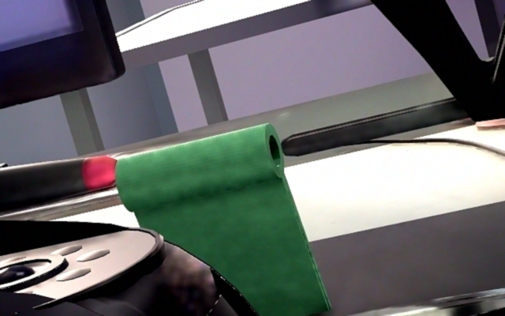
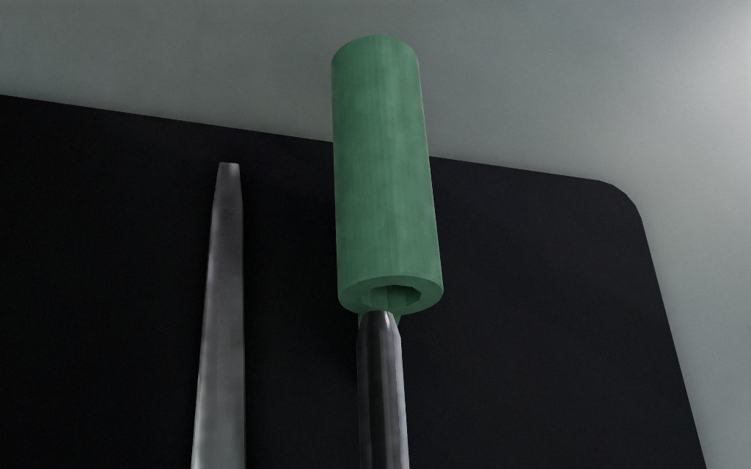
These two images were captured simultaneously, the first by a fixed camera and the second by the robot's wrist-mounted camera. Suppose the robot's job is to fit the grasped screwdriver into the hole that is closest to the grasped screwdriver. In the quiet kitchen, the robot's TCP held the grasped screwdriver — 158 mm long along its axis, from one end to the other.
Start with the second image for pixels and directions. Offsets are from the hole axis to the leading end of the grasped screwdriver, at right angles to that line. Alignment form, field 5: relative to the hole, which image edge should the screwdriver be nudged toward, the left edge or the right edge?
Right edge

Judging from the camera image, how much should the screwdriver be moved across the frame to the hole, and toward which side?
2.9 mm toward the right

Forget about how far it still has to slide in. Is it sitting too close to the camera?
Yes

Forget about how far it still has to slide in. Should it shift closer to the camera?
No
